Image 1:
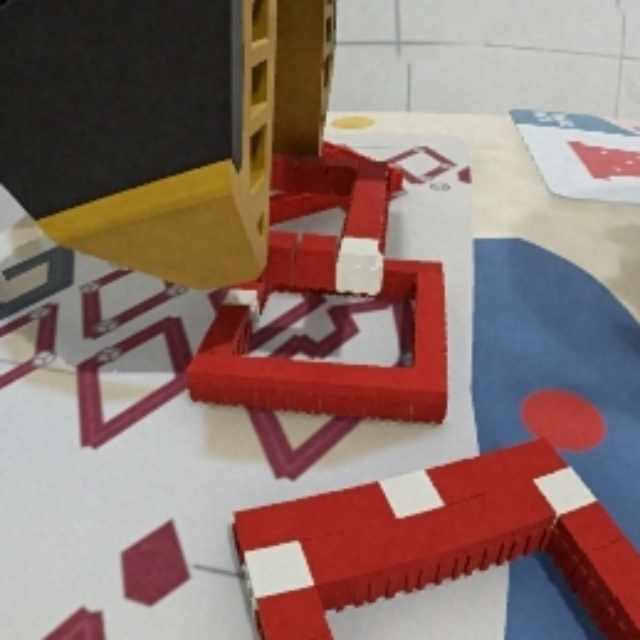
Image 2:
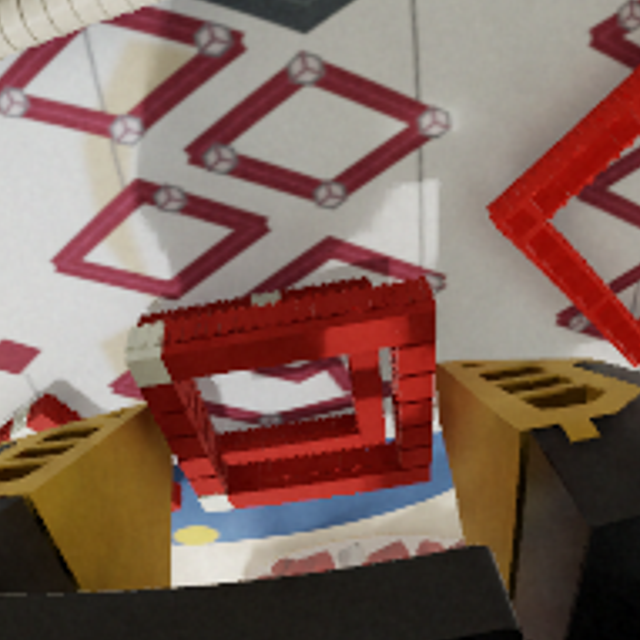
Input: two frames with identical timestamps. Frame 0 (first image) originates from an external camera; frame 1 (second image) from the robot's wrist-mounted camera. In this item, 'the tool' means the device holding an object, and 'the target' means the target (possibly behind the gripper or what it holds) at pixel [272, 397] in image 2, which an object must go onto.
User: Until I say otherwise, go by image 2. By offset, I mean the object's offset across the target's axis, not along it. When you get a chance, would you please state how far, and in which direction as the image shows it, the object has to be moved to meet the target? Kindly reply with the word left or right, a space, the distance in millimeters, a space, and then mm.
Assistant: left 5.8 mm
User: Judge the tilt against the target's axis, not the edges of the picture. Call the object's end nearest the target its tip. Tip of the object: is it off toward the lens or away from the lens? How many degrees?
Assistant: Toward the lens, 3°
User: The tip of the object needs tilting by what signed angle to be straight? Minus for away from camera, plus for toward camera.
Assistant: -3°
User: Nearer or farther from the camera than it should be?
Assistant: nearer
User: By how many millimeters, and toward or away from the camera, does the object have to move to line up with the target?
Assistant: 17.8 mm away from the camera.
